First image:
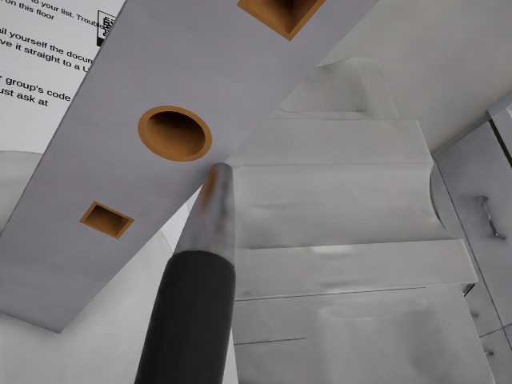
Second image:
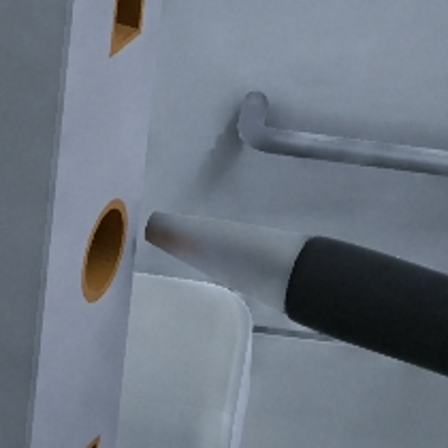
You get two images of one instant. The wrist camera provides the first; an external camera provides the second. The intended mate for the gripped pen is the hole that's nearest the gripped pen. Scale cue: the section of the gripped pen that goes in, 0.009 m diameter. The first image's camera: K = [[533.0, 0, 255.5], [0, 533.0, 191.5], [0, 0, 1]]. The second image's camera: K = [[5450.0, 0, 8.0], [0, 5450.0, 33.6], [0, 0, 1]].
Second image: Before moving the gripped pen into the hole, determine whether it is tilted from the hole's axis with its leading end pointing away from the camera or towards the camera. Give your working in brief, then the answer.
Leading end at x=150, y=225
30 mm back along its center line: x=400, y=309
If it were straight, that would be at x=399, y=296
The difference has a component of 5.0 px away from the camera
At about 2.64 px/mm, that's 5.0 / 2.64 = 1.9 mm
Its back end leans asin(1.9 / 30) = 4° that way, so its leading end points towards the camera
Answer: towards
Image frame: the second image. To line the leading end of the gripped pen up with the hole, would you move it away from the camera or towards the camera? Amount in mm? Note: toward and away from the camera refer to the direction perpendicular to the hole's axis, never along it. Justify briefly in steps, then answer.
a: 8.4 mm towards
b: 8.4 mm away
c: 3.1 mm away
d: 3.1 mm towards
The second image: leading end at x=150, y=225, hole at x=104, y=250
The first image: leading end at x=222, y=169, hole at x=174, y=135
Let g be the gap along the axis, d the offset away from the second image's camera, and s the offset downward in the second image
s ≈ -4.0 mm
In the second image it looks 4.2 mm out along the axis: 0.94 g + 0.34 d = 4.2
In the first image it looks 8.9 mm across the axis (right is positive): 0.74 d - 0.68 s = 8.9
Solving: g = 1.4 mm, d = 8.4 mm
Answer: a
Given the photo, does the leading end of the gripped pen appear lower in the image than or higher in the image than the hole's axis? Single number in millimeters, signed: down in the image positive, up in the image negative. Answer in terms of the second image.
-4.0
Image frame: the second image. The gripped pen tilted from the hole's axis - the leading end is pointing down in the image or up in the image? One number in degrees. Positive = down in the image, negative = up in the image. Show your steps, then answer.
Leading end at x=150, y=225
30 mm back along its center line: x=400, y=309
If it were straight, that would be at x=399, y=296
The difference has a component of 12.7 px down in the image
At about 9.13 px/mm, that's 12.7 / 9.13 = 1.4 mm
Its back end leans asin(1.4 / 30) = 3° that way, so its leading end points up in the image
Answer: -3
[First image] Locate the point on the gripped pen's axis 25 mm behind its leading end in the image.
x=192, y=311
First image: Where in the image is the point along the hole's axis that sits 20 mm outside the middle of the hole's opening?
x=143, y=236
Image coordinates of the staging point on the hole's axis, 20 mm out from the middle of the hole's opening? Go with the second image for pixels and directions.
x=270, y=298
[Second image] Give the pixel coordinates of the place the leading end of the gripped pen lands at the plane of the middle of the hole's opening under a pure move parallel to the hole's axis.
x=138, y=222
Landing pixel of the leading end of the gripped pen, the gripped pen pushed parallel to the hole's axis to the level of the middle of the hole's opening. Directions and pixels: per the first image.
x=223, y=163
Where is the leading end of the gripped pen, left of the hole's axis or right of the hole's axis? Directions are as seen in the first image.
right
